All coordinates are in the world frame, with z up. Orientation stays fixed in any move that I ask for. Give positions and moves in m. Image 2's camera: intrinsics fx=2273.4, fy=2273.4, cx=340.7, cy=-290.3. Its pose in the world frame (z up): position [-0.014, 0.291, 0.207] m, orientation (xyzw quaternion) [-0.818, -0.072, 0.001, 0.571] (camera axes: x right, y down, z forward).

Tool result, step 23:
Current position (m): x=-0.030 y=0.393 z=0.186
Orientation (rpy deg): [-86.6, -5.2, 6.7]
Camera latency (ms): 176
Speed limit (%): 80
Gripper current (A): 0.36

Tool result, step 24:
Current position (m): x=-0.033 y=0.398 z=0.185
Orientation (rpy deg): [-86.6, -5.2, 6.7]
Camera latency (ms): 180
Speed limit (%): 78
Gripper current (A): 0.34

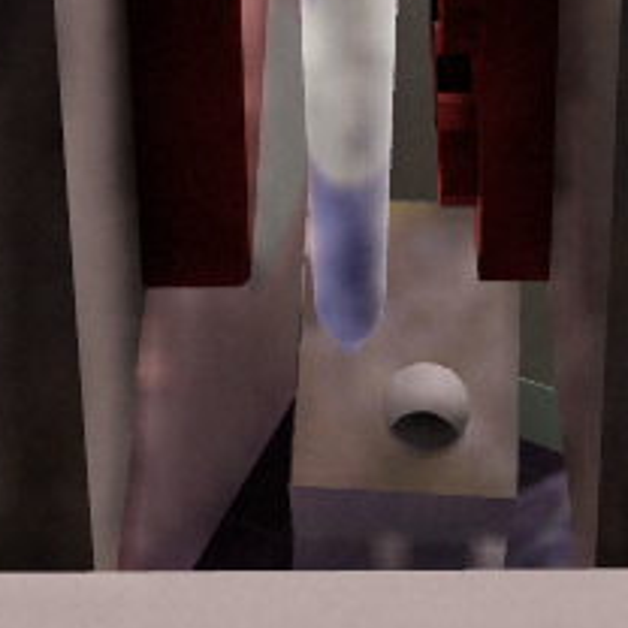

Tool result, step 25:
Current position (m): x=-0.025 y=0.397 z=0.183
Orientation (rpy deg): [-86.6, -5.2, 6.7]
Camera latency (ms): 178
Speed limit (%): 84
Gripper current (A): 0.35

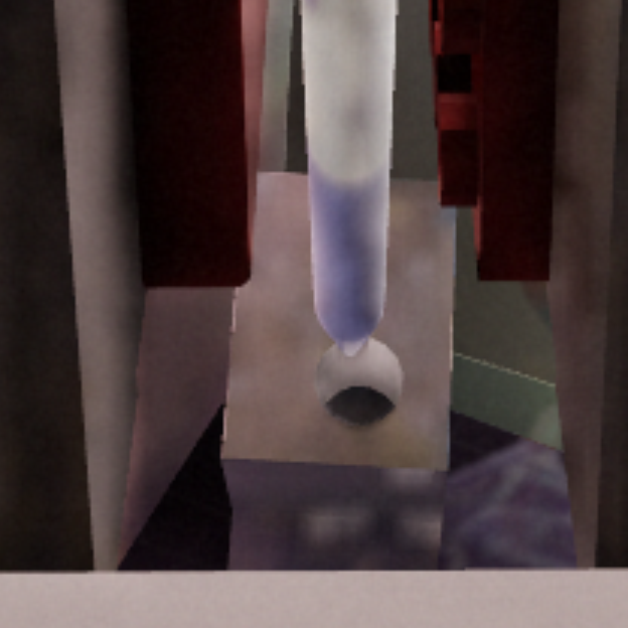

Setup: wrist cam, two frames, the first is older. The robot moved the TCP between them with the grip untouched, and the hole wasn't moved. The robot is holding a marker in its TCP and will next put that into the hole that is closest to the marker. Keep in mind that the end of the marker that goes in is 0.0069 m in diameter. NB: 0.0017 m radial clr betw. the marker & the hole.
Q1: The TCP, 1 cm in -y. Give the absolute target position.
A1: x=-0.025 y=0.387 z=0.183
